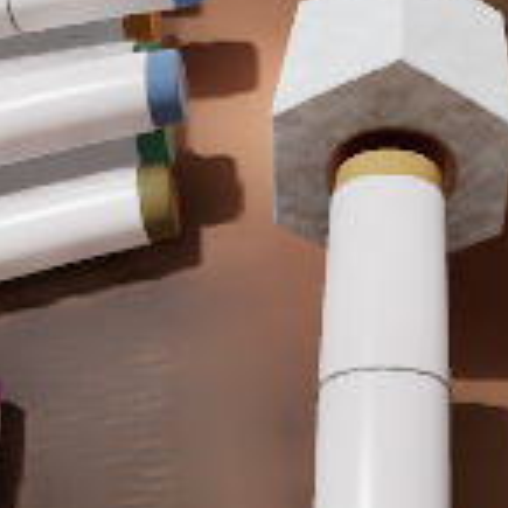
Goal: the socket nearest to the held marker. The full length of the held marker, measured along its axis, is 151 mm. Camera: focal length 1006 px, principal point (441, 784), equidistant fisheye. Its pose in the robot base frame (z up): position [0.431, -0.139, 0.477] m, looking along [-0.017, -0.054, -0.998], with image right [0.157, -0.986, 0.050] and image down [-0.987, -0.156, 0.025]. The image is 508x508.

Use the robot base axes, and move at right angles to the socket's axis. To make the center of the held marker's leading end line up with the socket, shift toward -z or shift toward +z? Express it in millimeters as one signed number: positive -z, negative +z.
3.2
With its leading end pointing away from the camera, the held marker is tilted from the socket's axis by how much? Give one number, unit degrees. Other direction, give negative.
-18
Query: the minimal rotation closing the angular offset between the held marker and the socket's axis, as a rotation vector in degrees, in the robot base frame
[-3, 18, 0]
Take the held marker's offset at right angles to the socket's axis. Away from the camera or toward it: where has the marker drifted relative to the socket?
Toward it
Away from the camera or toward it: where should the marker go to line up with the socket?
Away from it
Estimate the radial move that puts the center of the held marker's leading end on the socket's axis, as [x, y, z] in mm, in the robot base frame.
[-1.4, -0.6, -3.2]
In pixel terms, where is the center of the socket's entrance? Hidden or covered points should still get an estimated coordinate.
(391, 174)
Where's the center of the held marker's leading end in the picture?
(388, 175)
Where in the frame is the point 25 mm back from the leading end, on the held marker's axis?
(385, 320)
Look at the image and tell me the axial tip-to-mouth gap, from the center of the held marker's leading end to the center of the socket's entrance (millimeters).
5.9
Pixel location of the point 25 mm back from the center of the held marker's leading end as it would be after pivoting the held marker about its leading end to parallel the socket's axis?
(384, 278)
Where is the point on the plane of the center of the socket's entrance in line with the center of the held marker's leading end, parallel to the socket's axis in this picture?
(389, 155)
